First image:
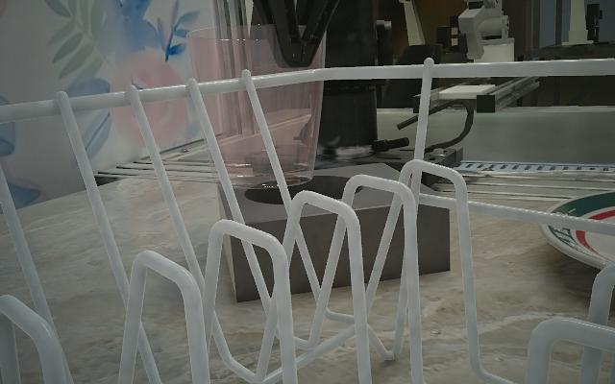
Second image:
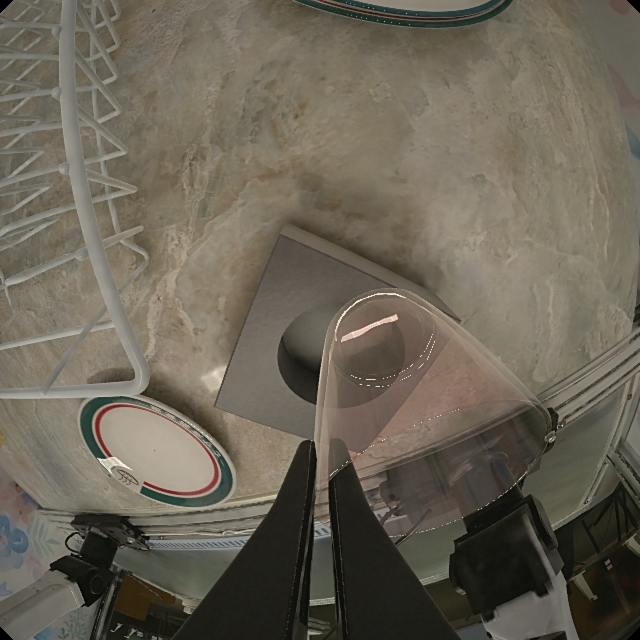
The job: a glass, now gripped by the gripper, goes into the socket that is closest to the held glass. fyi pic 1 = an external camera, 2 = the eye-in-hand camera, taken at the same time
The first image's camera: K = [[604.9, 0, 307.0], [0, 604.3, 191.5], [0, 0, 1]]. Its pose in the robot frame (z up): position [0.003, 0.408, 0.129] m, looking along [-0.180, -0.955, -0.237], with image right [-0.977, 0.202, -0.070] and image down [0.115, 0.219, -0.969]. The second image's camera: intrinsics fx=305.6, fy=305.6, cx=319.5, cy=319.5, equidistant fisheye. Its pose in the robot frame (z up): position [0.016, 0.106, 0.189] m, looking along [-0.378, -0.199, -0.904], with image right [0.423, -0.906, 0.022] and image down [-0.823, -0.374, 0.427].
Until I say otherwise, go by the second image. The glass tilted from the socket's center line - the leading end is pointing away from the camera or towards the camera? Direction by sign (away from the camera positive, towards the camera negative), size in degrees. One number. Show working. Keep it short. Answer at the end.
If it were straight, the glass would be seen about 31° from end-on
It's seen about 37° from end-on
Its rear end leans 37 - 31 = 6° away from the camera, so its leading end points towards the camera
Answer: -6
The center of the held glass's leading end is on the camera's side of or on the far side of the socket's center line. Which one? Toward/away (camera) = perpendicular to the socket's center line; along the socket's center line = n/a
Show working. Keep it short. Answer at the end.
The second image: leading end at (381, 339), socket at (342, 360)
The first image: leading end at (263, 181), socket at (304, 188)
Let g be the gap along the axis, d the offset away from the second image's camera, and s the offset to the right in the second image
s ≈ 24.2 mm
In the second image it looks -7.7 mm out along the axis: 0.55 g + 0.83 d - 0.11 s = -7.7
In the first image it looks 6.2 mm out along the axis: 0.97 g + 0.18 d + 0.14 s = 6.2
Solving: g = 4.6 mm, d = -9.1 mm
Answer: Camera's side
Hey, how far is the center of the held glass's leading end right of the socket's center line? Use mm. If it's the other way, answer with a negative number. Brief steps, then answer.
Leading end at (381, 339), socket at (342, 360)
Gap along the axis ≈ 4.5 mm
Pushed straight in, it lands at (380, 335)
Its miss has a component of 43.3 px right
Scale that way ≈ 1.79 px/mm
Offset = 43.3 / 1.79 = 24.2 mm
Answer: 24.2
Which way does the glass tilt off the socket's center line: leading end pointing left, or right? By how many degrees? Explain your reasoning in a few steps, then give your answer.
Leading end at (381, 339)
50 mm back along its center line: (409, 405)
If it were straight, that would be at (405, 398)
The difference has a component of 2.7 px right
At about 2.43 px/mm, that's 2.7 / 2.43 = 1.1 mm
Its rear end leans asin(1.1 / 50) = 1° that way, so its leading end points left
Answer: 1 deg left
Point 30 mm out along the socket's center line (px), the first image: (300, 140)
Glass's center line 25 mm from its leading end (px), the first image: (262, 142)
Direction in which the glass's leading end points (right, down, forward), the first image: [0.04, 0.99, 0.16]
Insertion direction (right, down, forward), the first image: [0.07, 0.97, 0.24]
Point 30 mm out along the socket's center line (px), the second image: (347, 393)
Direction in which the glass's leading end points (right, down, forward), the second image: [-0.07, -0.49, 0.87]
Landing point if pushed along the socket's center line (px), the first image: (264, 188)
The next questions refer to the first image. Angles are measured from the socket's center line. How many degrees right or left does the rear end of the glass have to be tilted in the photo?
2° left.
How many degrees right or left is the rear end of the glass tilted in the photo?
2° right.
